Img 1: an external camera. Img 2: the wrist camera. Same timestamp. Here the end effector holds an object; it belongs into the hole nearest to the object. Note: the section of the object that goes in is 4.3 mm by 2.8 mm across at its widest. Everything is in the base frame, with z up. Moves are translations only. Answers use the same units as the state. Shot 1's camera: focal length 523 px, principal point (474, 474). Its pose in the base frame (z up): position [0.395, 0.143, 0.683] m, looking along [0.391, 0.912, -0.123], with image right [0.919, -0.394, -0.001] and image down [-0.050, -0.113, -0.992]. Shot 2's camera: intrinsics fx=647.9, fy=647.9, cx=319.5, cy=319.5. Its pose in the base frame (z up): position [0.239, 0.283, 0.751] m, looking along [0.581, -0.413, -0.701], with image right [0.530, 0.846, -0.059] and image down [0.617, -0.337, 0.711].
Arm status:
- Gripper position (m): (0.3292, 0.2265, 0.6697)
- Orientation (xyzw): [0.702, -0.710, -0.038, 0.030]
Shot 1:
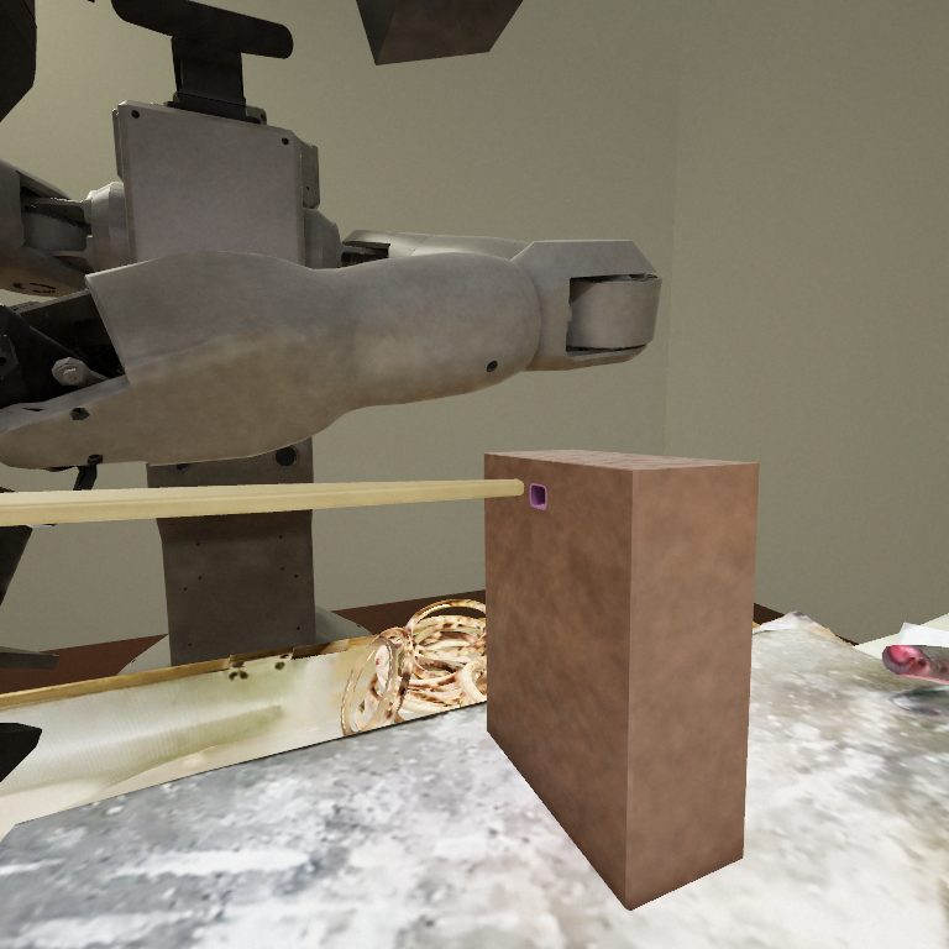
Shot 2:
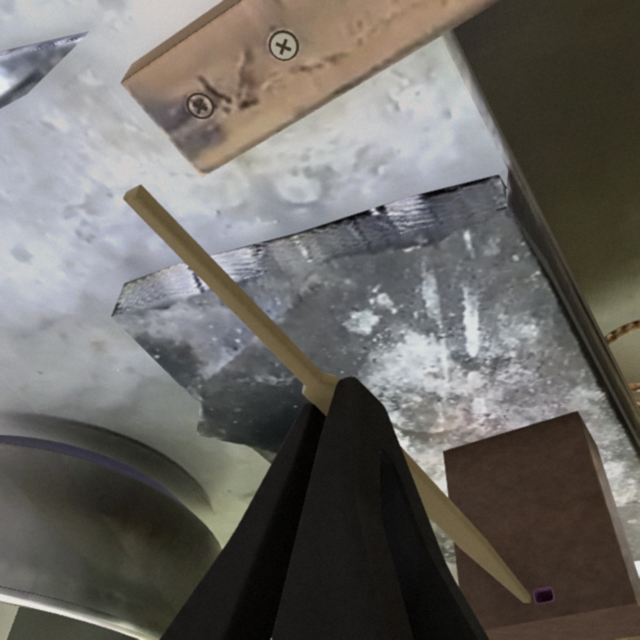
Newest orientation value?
[0.702, -0.710, -0.038, 0.030]
